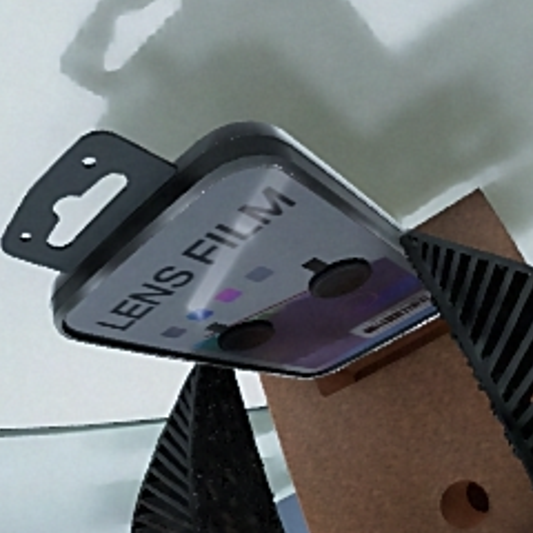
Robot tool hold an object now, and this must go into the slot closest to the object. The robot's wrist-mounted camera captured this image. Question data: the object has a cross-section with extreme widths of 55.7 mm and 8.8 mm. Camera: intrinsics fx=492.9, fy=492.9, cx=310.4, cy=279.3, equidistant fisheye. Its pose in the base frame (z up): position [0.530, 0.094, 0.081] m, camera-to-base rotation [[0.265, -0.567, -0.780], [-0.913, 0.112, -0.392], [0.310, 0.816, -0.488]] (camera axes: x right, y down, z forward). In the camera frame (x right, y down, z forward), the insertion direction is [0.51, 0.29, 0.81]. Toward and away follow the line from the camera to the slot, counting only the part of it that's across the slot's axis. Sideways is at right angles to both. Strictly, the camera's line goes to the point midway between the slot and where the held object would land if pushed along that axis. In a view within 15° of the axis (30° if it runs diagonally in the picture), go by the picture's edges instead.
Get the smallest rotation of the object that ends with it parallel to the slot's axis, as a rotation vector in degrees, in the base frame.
[-1, 1, -3]
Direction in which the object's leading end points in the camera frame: [0.55, 0.24, 0.80]
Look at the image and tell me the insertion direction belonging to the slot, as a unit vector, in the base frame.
[-0.66, -0.75, 0.00]
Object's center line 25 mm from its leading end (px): (342,316)
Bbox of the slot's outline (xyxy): [310, 273, 487, 395]
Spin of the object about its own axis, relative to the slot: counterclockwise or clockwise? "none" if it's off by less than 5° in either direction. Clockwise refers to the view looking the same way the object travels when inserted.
none
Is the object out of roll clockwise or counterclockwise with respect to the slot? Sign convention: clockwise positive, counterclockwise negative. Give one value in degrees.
2
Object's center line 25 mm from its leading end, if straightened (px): (346,311)
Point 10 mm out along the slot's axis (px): (381,330)
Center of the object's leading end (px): (384,331)
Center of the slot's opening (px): (394,337)
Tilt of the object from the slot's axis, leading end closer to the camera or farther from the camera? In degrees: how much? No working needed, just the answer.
1° closer
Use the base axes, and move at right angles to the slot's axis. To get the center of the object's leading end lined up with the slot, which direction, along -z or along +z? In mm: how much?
0.2 mm +z
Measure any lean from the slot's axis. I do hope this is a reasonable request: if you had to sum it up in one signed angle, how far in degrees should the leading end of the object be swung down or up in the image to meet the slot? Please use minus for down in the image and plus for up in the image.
-4°
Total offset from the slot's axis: 0.2 mm
